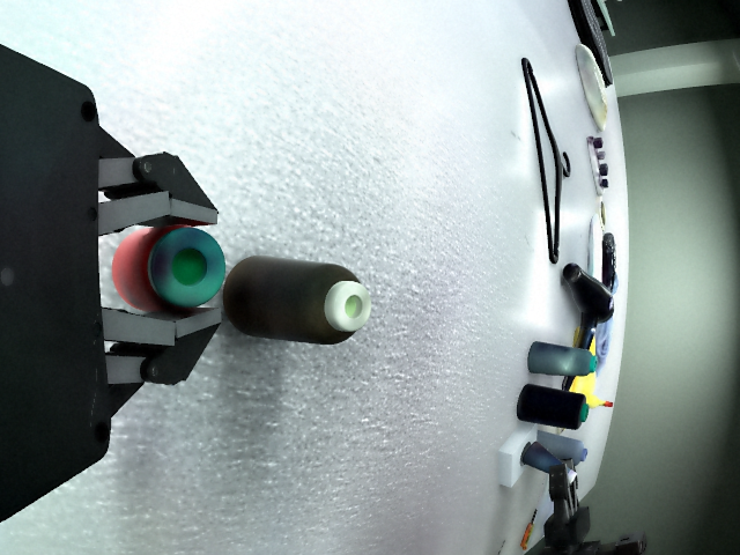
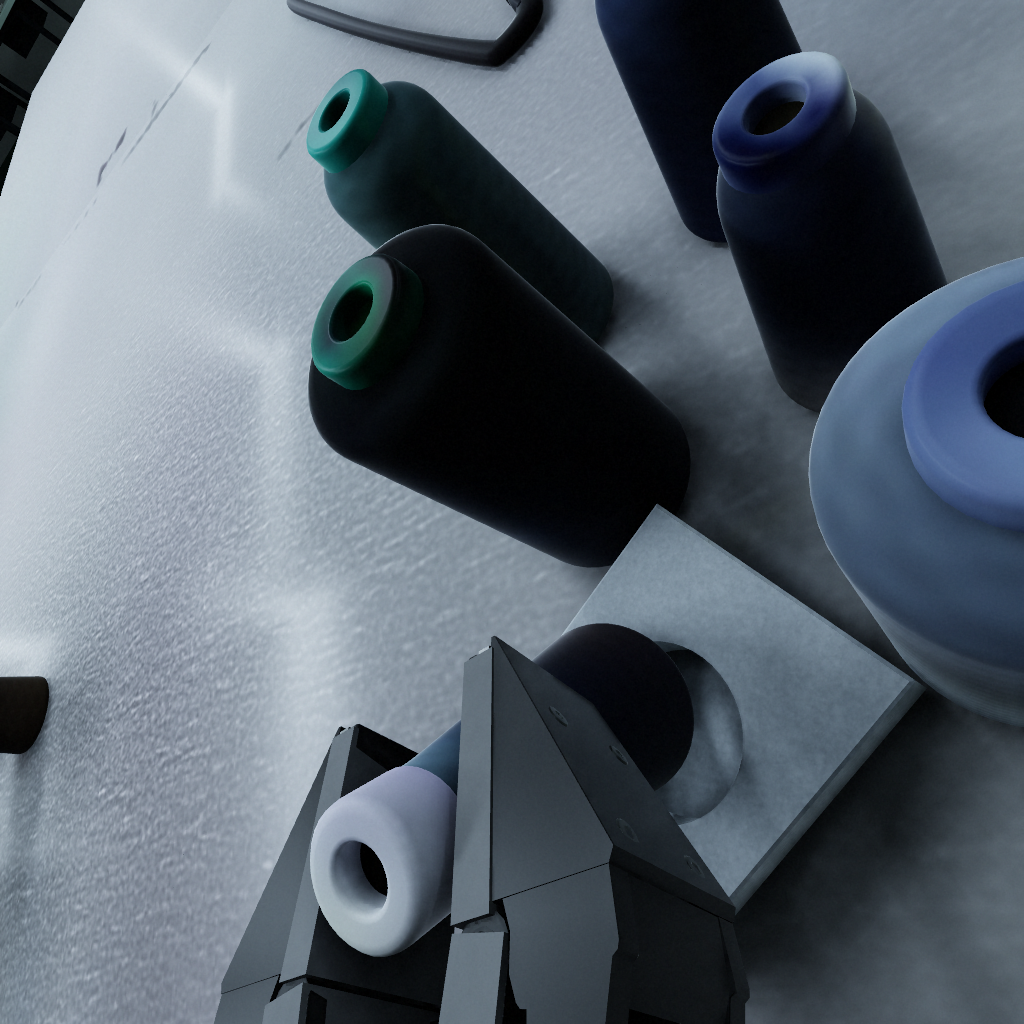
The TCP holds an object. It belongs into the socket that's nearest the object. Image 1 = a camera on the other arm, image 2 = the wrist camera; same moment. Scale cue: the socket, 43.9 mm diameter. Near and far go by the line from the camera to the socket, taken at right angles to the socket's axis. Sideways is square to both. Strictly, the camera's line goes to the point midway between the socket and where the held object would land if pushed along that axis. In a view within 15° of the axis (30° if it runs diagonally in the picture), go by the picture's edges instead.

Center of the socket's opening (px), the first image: x=525, y=454
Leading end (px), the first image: x=529, y=451
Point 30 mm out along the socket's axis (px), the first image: x=541, y=458
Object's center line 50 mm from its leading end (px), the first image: x=553, y=466
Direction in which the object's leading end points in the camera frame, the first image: [-0.60, -0.29, 0.74]
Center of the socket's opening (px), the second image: x=654, y=729
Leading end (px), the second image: x=611, y=706
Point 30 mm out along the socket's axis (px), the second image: x=596, y=726
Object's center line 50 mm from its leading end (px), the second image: x=515, y=772
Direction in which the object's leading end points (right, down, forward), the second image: [0.50, 0.03, 0.87]
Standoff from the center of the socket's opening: 7.1 mm
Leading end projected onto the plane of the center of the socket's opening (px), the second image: x=624, y=707
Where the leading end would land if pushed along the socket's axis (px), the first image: x=525, y=450
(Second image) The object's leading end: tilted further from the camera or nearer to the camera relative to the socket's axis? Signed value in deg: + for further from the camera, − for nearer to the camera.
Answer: 7
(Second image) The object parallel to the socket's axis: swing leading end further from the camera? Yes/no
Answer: No
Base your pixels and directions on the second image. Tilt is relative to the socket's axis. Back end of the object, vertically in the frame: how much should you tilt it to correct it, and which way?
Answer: 16°, up
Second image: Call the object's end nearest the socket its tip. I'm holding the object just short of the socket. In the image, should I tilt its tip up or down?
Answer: Down
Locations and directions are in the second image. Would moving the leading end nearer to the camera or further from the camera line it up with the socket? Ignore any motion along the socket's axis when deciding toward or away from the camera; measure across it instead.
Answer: Nearer
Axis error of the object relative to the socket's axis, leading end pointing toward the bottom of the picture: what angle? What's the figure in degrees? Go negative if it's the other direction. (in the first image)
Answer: -16
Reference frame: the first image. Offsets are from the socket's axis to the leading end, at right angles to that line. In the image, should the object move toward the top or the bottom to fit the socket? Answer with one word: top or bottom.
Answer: bottom
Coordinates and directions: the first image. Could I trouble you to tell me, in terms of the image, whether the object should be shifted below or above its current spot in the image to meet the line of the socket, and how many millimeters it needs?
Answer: Below, 5.9 mm
